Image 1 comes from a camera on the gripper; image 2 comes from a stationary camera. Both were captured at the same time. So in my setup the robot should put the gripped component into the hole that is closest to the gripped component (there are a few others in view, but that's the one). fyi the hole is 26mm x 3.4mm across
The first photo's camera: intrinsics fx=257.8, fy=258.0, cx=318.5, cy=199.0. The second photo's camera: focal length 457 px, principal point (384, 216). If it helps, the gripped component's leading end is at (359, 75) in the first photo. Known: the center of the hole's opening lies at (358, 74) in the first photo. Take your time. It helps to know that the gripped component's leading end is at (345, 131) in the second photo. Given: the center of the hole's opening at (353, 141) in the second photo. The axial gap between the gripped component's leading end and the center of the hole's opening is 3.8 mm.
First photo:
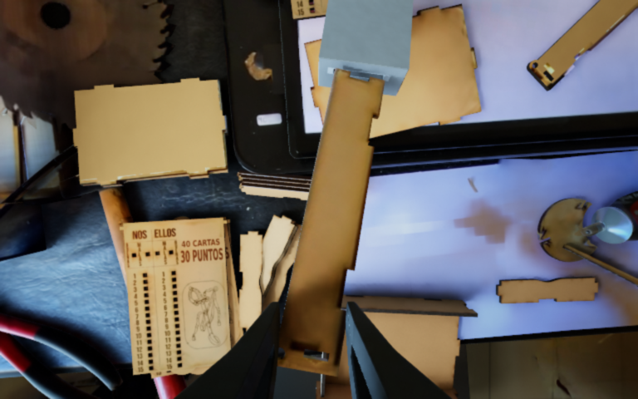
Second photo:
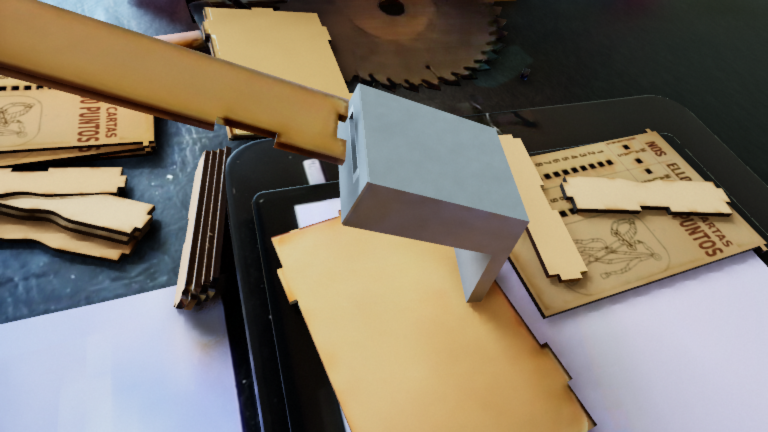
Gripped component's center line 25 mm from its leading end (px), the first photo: (351, 120)
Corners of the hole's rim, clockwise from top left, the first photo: (333, 68), (384, 75), (382, 80), (333, 73)
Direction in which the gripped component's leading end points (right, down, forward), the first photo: [0.19, -0.96, 0.22]
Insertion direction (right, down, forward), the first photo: [0.14, -0.96, 0.25]
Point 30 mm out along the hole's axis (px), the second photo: (256, 114)
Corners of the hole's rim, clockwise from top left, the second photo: (352, 110), (357, 167), (353, 175), (349, 118)
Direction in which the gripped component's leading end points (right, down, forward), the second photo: [0.92, 0.22, 0.33]
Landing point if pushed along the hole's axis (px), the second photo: (357, 134)
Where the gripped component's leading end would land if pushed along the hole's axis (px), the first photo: (360, 69)
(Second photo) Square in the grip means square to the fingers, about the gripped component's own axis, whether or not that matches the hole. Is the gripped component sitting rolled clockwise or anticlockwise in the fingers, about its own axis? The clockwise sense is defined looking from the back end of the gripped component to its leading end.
Clockwise
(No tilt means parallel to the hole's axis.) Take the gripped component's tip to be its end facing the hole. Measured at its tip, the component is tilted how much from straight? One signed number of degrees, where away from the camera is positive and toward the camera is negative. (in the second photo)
-4°
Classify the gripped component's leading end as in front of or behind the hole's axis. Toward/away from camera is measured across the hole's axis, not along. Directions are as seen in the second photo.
In front
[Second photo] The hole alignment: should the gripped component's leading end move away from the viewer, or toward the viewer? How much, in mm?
Away, 2 mm
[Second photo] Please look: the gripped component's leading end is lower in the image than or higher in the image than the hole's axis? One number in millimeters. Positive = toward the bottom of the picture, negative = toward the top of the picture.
-2
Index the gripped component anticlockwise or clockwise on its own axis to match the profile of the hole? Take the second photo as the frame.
Anticlockwise
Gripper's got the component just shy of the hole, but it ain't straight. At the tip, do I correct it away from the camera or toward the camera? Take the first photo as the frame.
Away
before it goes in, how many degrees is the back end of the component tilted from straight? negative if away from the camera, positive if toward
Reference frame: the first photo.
-2°
